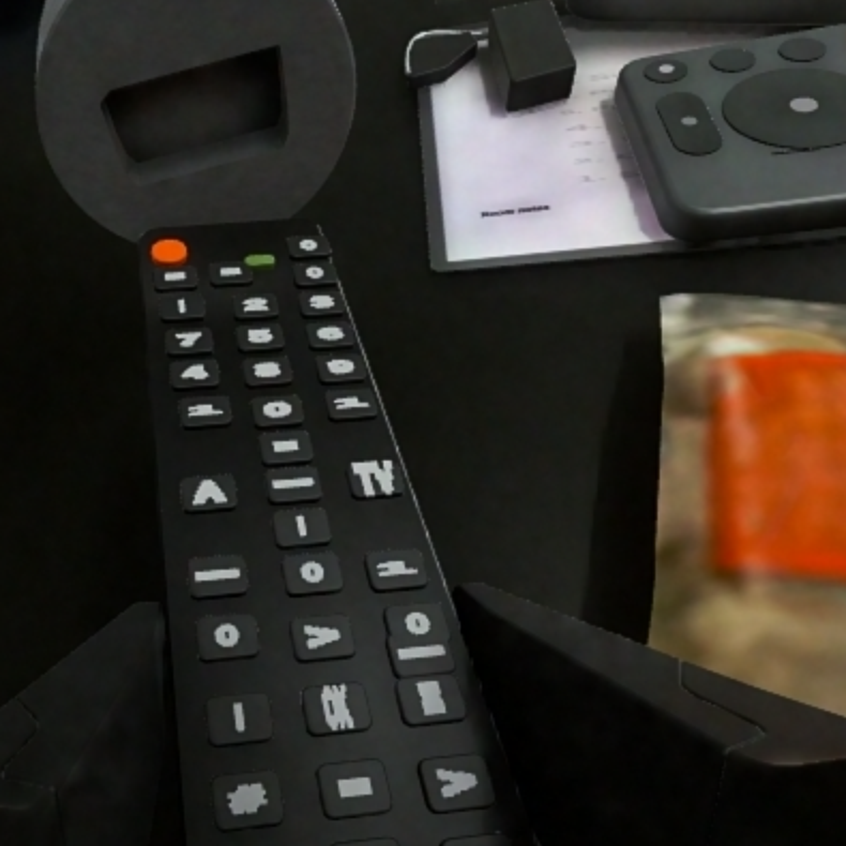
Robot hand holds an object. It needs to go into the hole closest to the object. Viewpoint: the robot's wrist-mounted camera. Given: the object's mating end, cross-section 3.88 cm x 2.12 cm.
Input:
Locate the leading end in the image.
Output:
[226, 256]
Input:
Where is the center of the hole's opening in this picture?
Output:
[199, 121]
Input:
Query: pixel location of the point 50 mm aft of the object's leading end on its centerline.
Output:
[260, 431]
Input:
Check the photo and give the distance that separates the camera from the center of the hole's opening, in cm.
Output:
18.9 cm
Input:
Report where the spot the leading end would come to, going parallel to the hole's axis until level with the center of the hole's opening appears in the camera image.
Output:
[209, 166]
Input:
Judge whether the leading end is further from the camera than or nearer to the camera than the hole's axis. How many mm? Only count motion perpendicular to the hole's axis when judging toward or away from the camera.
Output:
Further, 12 mm
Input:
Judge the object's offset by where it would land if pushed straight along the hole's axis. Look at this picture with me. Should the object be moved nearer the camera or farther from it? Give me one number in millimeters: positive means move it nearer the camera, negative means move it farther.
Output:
+12 mm
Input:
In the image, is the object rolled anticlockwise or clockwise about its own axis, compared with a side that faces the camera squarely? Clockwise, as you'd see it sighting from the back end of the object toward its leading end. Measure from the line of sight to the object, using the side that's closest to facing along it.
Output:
Clockwise
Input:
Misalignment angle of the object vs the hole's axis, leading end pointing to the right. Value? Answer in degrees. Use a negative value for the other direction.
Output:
0
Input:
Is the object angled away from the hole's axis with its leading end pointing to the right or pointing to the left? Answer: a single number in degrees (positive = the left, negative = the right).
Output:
0
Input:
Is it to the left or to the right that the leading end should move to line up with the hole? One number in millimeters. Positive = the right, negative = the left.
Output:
0
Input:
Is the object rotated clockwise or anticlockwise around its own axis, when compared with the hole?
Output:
Clockwise
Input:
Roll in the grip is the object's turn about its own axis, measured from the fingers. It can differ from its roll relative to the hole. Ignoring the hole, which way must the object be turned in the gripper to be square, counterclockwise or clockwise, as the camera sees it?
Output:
It must be turned counterclockwise in the gripper.
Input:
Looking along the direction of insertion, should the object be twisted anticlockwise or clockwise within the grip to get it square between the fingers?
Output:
anticlockwise
